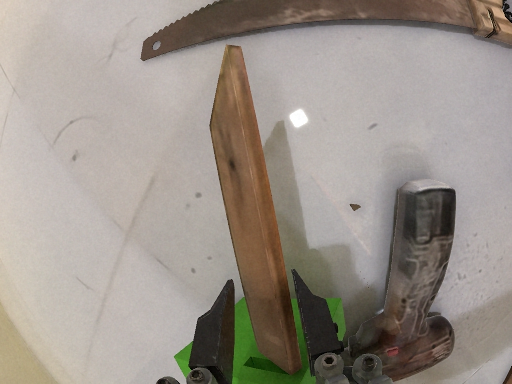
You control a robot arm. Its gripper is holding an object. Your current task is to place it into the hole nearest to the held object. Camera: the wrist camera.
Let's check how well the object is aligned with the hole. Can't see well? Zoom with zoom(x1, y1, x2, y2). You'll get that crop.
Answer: zoom(150, 94, 440, 384)
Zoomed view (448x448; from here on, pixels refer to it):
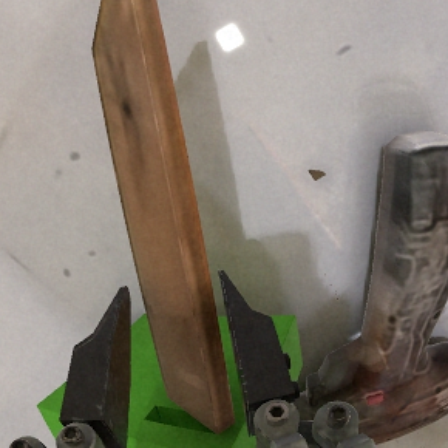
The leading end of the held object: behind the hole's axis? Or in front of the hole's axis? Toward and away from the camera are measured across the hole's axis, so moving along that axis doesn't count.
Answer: In front
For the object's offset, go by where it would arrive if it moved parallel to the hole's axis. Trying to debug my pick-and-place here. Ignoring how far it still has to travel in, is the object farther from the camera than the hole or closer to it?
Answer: Closer
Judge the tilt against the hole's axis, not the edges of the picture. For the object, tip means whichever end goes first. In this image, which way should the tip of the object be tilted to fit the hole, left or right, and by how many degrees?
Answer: Right, 4 degrees
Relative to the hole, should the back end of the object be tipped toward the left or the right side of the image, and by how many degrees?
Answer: Toward the left side, 4 degrees
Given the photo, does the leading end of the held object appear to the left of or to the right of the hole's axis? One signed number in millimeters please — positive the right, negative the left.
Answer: 6.9
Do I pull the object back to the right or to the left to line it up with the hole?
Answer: left
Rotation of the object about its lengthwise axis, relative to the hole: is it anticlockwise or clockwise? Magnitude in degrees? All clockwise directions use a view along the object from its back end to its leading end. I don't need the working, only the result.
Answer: 26° clockwise
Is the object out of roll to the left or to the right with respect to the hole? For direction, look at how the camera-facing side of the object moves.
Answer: Left
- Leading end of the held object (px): (199, 410)
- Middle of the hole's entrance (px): (184, 419)
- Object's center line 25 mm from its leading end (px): (189, 364)
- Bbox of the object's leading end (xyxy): [167, 389, 236, 435]
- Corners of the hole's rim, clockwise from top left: (155, 405), (227, 416), (217, 434), (143, 419)
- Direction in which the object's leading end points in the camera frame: [0.19, 0.98, 0.04]
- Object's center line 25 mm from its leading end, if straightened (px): (185, 365)
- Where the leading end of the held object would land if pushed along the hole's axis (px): (201, 417)
